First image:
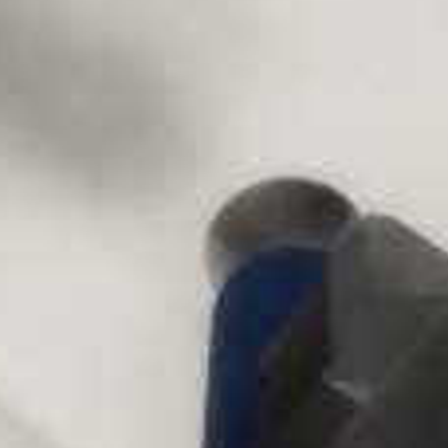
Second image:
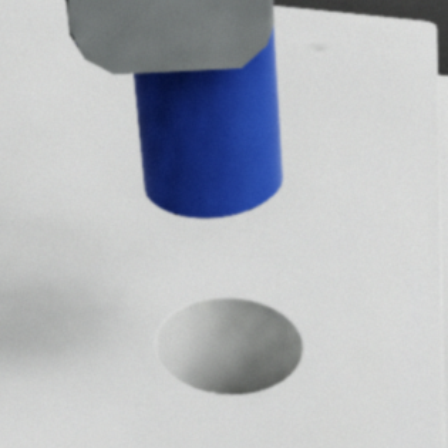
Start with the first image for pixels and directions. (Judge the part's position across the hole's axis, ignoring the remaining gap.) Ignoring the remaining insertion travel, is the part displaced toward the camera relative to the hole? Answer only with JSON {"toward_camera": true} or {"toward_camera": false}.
{"toward_camera": true}

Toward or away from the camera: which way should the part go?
Away from the camera

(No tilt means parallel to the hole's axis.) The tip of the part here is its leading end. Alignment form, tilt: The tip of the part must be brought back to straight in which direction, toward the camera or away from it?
The tip must be brought back 4° toward the camera.

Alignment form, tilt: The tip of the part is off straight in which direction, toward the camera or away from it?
The tip is off straight by 4° away from the camera.

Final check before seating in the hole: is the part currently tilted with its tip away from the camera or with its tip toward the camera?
It is tilted with its tip 4° away from the camera.

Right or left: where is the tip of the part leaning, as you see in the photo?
right
